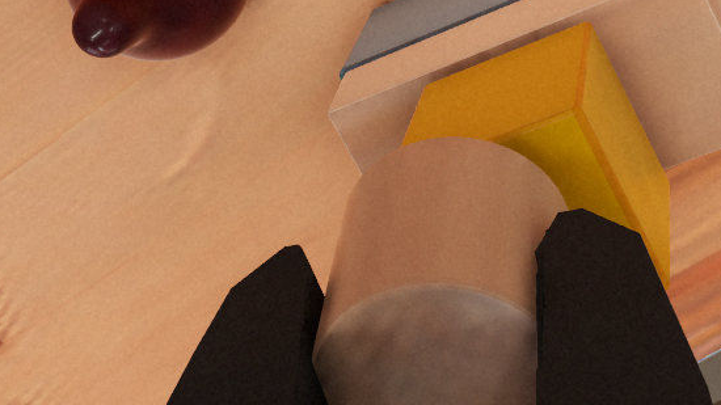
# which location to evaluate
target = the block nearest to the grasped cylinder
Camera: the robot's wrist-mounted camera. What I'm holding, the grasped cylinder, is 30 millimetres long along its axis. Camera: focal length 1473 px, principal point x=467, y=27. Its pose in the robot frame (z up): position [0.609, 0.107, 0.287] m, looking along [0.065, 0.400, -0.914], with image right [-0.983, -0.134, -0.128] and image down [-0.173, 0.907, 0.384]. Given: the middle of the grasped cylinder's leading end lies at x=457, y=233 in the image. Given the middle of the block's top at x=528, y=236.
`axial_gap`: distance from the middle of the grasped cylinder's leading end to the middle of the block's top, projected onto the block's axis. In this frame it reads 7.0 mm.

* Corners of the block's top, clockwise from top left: x=382, y=180, x=579, y=105, x=673, y=291, x=480, y=356
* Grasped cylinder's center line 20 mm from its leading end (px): x=447, y=334
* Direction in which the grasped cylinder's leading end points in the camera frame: [0.05, -0.46, 0.89]
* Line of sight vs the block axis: 31°

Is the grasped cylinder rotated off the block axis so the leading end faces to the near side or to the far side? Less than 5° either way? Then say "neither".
neither

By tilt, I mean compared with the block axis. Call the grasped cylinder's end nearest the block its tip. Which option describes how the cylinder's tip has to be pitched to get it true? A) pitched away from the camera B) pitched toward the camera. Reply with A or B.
A

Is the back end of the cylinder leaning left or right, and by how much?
Right, 5°

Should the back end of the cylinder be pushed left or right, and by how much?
Left, 5°

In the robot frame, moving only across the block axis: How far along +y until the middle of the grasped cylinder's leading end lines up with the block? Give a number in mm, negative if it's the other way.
+2.8

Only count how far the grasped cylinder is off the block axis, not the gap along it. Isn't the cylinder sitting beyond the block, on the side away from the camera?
No

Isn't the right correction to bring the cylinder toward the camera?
No

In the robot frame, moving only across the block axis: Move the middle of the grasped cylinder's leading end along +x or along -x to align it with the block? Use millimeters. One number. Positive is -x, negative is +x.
+8.9

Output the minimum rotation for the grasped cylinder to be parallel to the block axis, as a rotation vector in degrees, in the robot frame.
[4, 5, 0]

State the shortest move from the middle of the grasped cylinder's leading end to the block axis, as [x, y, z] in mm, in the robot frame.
[-8.9, 2.8, 0.0]
